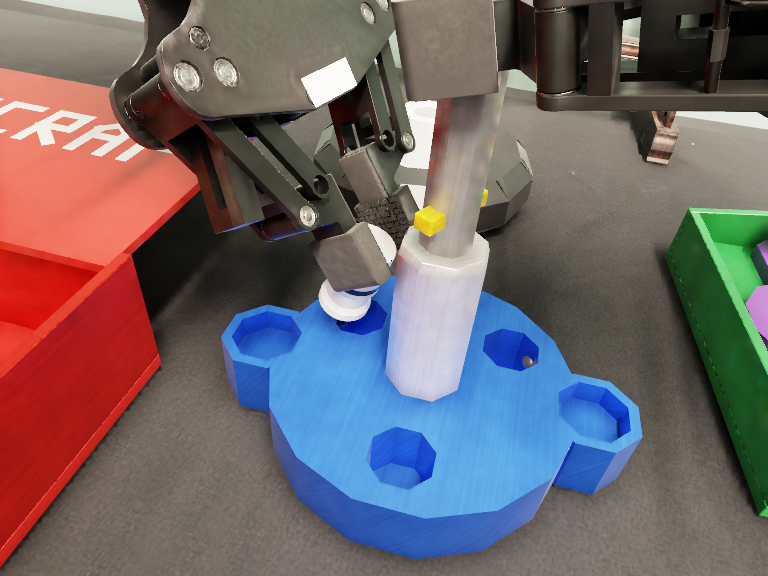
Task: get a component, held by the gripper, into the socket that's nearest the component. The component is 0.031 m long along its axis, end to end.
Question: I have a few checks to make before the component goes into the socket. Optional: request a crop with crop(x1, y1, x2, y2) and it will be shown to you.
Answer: crop(270, 230, 420, 380)
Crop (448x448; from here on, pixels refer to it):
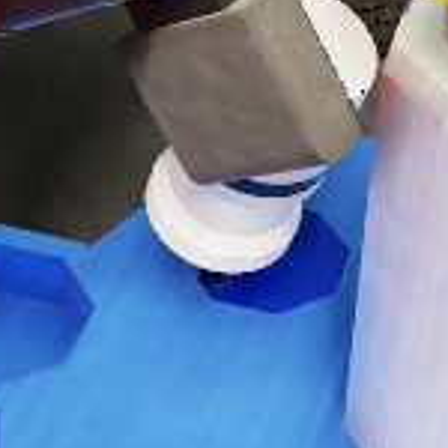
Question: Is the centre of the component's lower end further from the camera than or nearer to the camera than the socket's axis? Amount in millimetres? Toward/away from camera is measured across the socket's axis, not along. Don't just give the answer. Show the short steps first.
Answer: Lower end at (217, 217), socket at (267, 255)
Gap along the axis ≈ 4.9 mm
Pushed straight in, it lands at (216, 247)
Its miss has a component of 5.3 px further from the camera
Scale that way ≈ 5.7 px/mm
Offset = 5.3 / 5.7 = 0.9 mm
=> Further, 0.9 mm
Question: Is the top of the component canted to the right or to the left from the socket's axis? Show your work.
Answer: Lower end at (217, 217)
10 mm back along its center line: (241, 164)
If it were straight, that would be at (219, 151)
The difference has a component of 22.4 px to the right
At about 8.82 px/mm, that's 22.4 / 8.82 = 2.5 mm
Its top leans asin(2.5 / 10) = 14° that way, so its lower end points to the left
=> Right
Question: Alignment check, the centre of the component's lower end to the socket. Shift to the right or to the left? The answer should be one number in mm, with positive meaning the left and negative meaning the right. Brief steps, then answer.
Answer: Lower end at (217, 217), socket at (267, 255)
Gap along the axis ≈ 4.9 mm
Pushed straight in, it lands at (216, 247)
Its miss has a component of 51.1 px to the left
Scale that way ≈ 8.39 px/mm
Offset = 51.1 / 8.39 = 6.1 mm
=> -6.1
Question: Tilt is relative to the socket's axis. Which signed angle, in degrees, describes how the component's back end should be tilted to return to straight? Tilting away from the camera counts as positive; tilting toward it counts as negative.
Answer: +9°
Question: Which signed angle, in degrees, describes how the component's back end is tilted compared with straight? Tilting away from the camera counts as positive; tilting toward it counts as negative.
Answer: -9°
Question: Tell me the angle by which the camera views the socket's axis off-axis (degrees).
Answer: 47 degrees
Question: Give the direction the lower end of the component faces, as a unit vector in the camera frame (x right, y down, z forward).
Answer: [-0.32, 0.62, 0.72]
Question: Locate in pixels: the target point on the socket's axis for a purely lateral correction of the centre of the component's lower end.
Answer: (268, 224)
